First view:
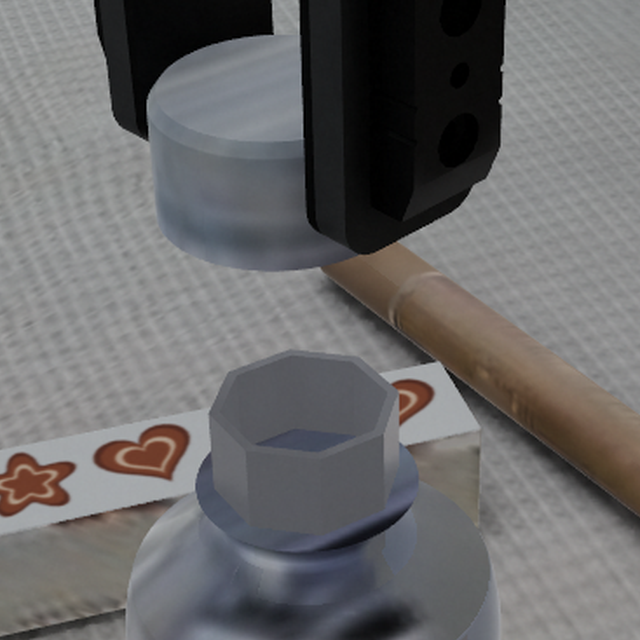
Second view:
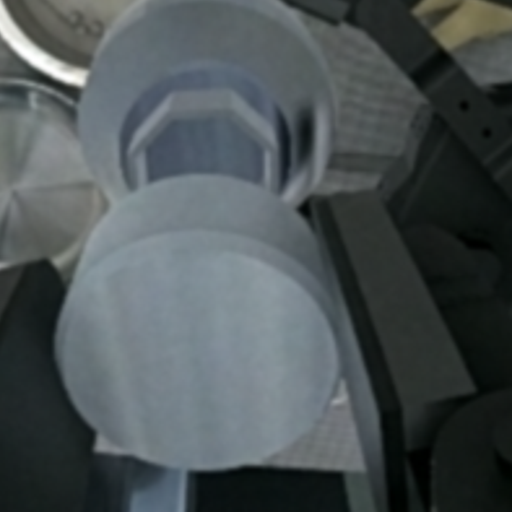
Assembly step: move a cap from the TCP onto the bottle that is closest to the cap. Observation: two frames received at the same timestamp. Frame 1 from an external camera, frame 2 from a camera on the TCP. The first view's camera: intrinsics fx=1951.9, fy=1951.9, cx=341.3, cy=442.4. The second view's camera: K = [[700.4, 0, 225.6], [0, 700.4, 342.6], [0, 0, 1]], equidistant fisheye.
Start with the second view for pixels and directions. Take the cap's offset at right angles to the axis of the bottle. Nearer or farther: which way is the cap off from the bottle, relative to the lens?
Farther
